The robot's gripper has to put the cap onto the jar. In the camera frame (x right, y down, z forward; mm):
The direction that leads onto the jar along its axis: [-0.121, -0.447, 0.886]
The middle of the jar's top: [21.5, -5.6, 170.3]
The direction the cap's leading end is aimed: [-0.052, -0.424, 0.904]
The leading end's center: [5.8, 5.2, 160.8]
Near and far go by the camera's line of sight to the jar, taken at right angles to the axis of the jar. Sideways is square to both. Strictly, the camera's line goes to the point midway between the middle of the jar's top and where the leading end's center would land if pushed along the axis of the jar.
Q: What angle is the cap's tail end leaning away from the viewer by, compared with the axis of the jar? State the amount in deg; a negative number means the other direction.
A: -3.1
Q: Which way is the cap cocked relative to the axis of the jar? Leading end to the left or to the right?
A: Right
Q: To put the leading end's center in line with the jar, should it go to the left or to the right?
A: Right
